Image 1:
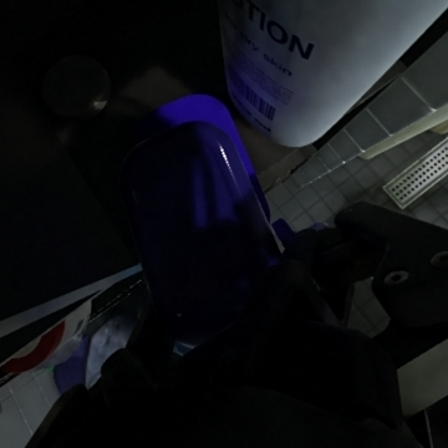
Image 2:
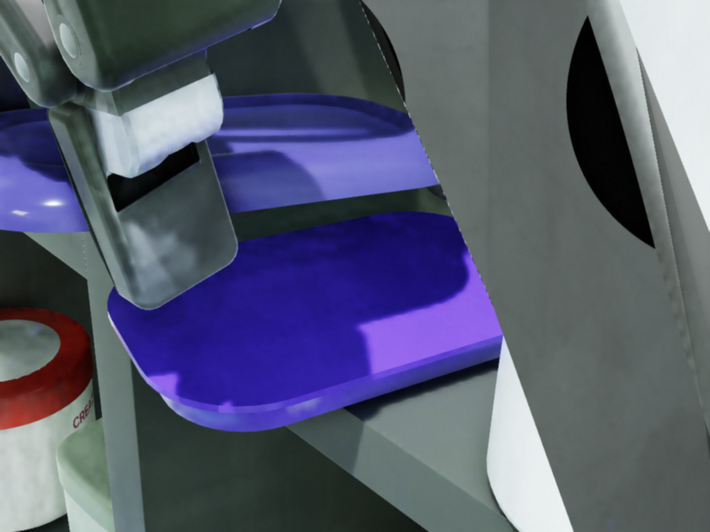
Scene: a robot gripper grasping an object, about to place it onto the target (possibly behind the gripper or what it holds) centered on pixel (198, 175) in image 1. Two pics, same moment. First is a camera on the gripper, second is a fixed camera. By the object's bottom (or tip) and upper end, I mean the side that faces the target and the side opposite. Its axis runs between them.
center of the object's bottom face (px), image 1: x=196, y=226
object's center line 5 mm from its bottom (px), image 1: x=194, y=225
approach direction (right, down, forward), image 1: [0.11, 0.20, 0.97]
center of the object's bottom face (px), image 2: x=211, y=162
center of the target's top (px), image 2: x=342, y=288
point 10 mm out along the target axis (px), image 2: x=344, y=253
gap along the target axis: 35.9 mm
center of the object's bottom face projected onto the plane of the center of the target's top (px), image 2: x=215, y=300
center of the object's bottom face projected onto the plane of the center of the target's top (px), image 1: x=204, y=225
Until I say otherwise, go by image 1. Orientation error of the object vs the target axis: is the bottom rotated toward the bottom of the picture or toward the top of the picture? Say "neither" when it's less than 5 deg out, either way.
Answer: neither
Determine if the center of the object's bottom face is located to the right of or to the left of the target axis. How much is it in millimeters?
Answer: right, 3.7 mm
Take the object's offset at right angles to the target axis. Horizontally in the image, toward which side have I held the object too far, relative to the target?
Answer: The right.
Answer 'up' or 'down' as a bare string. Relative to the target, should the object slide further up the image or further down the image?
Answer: up
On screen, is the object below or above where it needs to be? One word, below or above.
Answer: below
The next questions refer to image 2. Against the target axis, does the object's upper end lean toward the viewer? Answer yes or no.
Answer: no
